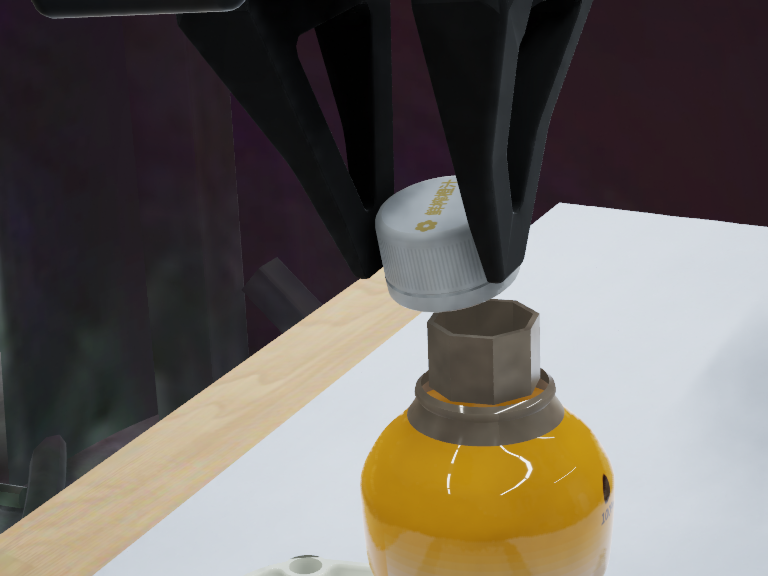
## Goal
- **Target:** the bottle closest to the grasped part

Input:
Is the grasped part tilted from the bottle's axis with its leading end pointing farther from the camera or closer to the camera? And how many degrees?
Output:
9.1° farther
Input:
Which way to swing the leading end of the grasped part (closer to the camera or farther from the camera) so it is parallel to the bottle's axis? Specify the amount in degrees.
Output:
9.1° closer
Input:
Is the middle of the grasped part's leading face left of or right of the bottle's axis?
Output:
left
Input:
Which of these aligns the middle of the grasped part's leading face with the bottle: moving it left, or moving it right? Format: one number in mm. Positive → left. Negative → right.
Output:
-6
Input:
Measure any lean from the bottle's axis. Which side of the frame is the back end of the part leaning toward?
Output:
Left
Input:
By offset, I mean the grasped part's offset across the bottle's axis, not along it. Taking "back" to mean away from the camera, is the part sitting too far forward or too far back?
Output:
too far back
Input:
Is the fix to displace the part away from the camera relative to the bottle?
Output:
No
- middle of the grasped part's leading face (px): (454, 277)
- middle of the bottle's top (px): (483, 317)
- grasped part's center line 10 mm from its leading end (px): (445, 239)
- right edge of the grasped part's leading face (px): (520, 265)
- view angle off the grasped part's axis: 60.9°
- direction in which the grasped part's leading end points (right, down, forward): [0.21, 0.85, 0.48]
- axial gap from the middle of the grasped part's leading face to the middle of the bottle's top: 7 mm
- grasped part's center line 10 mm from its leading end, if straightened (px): (453, 236)
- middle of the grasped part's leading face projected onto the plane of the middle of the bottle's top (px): (454, 303)
